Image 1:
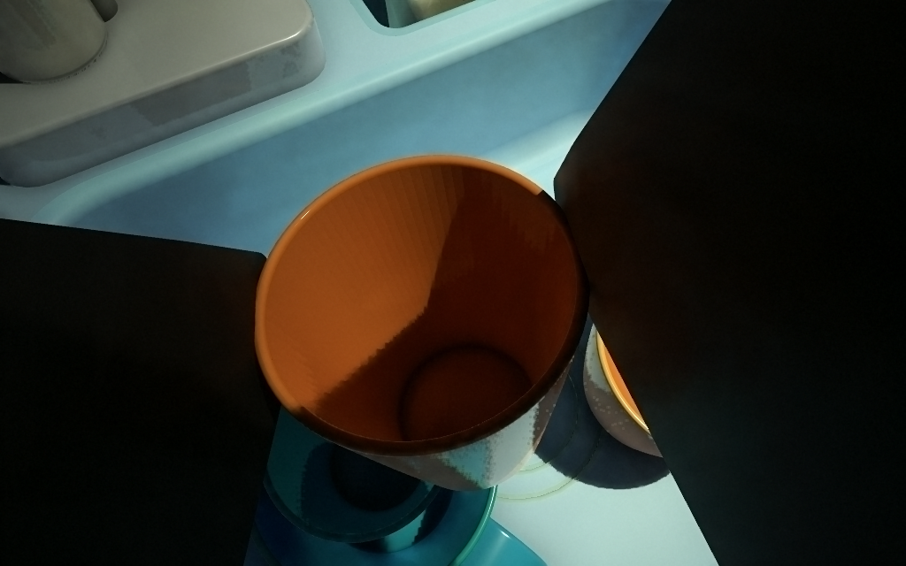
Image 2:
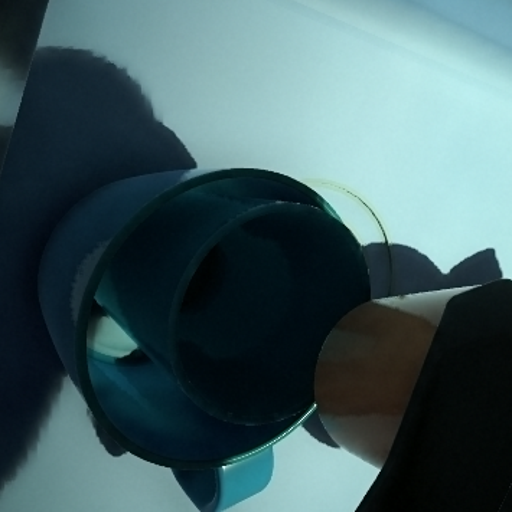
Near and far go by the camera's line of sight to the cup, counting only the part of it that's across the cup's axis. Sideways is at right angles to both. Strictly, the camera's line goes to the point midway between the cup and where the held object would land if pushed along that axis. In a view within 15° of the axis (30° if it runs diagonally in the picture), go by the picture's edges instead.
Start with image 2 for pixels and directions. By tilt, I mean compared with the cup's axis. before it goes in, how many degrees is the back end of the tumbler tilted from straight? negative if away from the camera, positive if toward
+8.8°

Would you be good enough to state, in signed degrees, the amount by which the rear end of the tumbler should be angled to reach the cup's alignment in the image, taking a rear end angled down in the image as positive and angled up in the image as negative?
+9.2°

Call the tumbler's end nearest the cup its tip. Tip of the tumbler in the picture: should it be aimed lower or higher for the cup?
higher

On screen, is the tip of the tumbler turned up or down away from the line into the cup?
down

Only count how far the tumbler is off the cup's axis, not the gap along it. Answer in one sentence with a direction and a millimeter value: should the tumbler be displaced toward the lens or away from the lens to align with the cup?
It should be displaced 23.0 mm toward the lens.

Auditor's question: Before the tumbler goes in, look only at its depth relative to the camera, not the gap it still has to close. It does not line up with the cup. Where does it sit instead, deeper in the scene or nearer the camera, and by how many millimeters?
Deeper in the scene, 23.0 mm

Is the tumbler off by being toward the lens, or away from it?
Away from the lens, 23.0 mm.

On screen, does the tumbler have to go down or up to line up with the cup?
Up

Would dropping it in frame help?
No

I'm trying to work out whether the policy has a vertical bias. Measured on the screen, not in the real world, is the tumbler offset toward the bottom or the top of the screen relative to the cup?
Bottom
